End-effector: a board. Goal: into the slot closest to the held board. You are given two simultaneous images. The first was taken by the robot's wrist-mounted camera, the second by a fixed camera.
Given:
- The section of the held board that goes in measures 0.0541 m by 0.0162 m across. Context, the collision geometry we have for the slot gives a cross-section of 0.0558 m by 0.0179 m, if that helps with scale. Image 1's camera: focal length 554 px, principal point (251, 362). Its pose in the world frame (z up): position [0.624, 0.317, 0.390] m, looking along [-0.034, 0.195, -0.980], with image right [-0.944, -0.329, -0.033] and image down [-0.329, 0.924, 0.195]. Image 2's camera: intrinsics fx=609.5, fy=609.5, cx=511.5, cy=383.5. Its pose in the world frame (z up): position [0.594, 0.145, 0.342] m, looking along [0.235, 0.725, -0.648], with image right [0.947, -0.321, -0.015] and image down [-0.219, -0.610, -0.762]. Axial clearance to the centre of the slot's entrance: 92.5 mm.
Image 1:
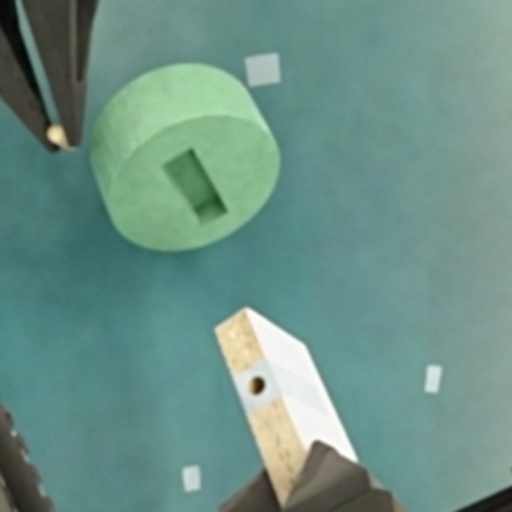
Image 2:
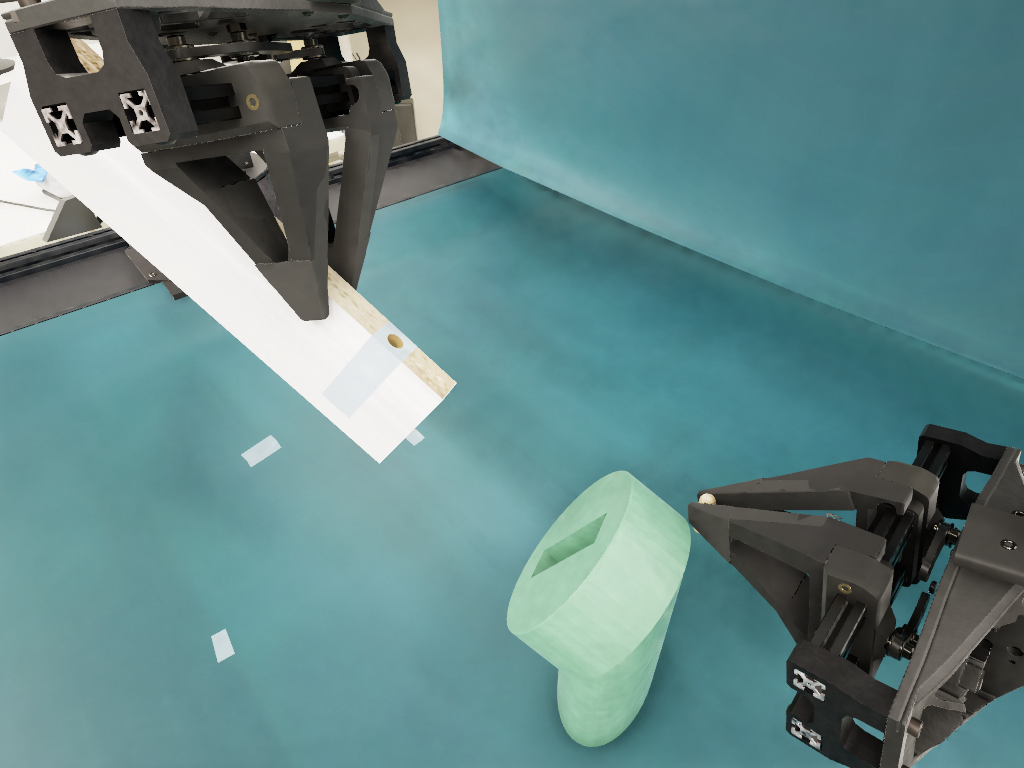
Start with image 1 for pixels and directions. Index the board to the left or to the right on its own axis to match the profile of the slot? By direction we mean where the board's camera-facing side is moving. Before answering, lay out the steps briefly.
Across its leading end, its midline runs from (248, 347) to (277, 328)
Matched to the slot, that would run from (246, 345) to (279, 330)
So it's rolled about 14° to the left
=> Right
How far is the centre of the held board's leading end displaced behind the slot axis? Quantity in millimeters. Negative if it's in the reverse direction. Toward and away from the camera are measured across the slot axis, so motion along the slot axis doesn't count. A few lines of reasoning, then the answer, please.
Image 1: leading end at (263, 338), slot at (197, 190)
Image 2: leading end at (417, 424), slot at (567, 546)
Let g be the gap along the axis, d the offset away from image 1's camera, and s the offset to the right in image 1
s ≈ -0.4 mm
In image 1 it looks 68.8 mm out along the axis: 0.76 g + 0.65 d = 68.8
In image 2 it looks 88.0 mm out along the axis: 0.96 g + 0.26 d - 0.15 s = 88.0
Solving: g = 92.1 mm, d = -1.8 mm
=> -1.8
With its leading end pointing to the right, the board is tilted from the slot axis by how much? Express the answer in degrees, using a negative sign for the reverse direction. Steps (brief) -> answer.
Leading end at (263, 338)
30 mm back along its center line: (287, 395)
If it were straight, that would be at (289, 396)
The difference has a component of 1.6 px to the left
At about 2.35 px/mm, that's 1.6 / 2.35 = 0.7 mm
Its tail end leans asin(0.7 / 30) = 1° that way, so its leading end points to the right
=> 1
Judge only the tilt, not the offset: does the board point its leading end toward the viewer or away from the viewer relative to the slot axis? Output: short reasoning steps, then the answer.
Leading end at (263, 338)
30 mm back along its center line: (287, 395)
If it were straight, that would be at (289, 396)
The difference has a component of 1.7 px toward the viewer
At about 0.74 px/mm, that's 1.7 / 0.74 = 2.3 mm
Its tail end leans asin(2.3 / 30) = 4° that way, so its leading end points away from the viewer
=> Away
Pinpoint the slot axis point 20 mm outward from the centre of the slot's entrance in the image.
(210, 219)
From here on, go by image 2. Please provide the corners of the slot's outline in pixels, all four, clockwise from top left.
(544, 550), (607, 512), (594, 542), (530, 578)
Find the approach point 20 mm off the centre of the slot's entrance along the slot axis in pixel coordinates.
(534, 521)
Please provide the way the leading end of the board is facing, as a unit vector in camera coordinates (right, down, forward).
[0.73, 0.68, 0.11]
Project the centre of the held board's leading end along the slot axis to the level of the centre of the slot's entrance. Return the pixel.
(569, 545)
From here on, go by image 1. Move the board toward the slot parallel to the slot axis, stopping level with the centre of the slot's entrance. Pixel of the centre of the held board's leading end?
(195, 189)
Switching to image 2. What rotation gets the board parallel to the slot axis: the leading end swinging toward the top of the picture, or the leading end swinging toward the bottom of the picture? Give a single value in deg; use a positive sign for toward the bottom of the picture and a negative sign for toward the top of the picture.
-3
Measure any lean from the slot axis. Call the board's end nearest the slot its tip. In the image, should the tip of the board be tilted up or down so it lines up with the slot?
up
